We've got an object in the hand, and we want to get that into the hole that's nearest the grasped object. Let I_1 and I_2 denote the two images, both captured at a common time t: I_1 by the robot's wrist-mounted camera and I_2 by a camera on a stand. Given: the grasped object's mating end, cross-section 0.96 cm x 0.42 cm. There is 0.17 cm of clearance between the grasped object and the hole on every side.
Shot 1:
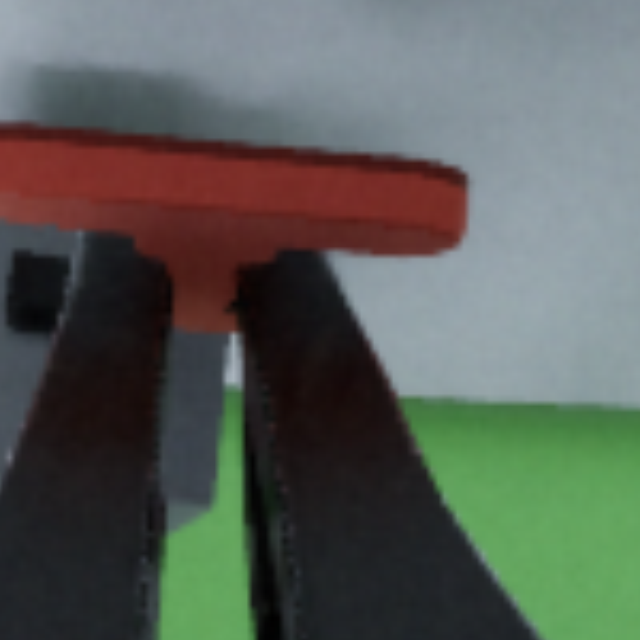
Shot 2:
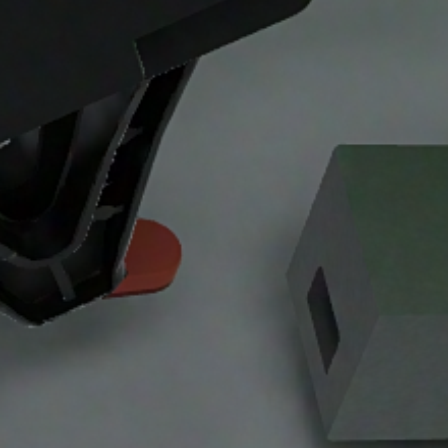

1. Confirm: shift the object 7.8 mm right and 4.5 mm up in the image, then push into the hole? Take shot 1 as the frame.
No. That move goes the wrong way. Swing the object's tail end 11° right and 2° up in the image, pivoting on its leading end. Shift the object 7.8 mm left and 4.5 mm up in the image. Then guide it straight in.
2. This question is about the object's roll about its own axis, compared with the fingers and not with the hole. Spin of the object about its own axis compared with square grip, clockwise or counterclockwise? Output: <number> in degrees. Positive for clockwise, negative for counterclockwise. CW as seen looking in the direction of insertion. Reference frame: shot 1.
5
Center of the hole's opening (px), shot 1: [77, 299]
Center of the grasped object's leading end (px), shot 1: [201, 308]
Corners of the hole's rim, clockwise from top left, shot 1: [12, 249], [151, 270], [142, 349], [2, 329]
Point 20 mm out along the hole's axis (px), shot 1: [109, 246]
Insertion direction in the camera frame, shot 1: [-0.22, 0.37, 0.90]
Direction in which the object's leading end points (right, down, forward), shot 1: [-0.03, 0.34, 0.94]
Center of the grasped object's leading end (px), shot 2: [177, 250]
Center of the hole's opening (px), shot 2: [323, 318]
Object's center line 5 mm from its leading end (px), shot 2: [142, 254]
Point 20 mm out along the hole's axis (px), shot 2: [174, 319]
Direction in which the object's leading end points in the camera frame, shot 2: [0.90, -0.13, 0.42]
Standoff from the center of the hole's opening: 19.0 mm
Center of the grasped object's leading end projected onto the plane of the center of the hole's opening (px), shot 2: [317, 250]
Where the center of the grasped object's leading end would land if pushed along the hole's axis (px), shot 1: [161, 352]
